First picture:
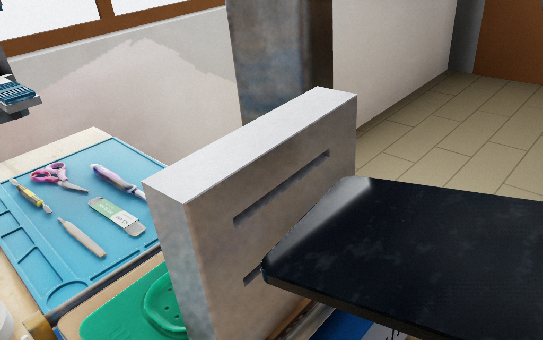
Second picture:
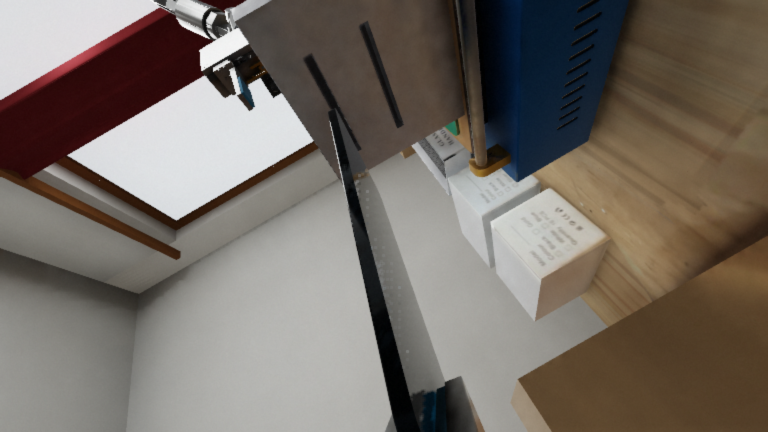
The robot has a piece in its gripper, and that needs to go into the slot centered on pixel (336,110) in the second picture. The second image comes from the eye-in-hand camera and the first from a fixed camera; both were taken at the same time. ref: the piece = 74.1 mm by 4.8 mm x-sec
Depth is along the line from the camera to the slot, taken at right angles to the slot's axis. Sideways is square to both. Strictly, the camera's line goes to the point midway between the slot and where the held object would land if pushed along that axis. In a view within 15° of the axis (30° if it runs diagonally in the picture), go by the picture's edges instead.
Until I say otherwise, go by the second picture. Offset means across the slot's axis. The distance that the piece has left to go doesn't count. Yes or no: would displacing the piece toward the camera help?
Yes

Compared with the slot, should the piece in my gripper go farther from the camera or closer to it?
It should go closer to the camera.

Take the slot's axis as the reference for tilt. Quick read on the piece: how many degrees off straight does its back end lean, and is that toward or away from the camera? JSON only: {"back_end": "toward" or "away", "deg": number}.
{"back_end": "toward", "deg": 6}

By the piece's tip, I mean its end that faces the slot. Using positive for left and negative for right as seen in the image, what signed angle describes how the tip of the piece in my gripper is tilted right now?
-7°

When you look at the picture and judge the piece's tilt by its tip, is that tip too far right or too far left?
The tip is too far right.
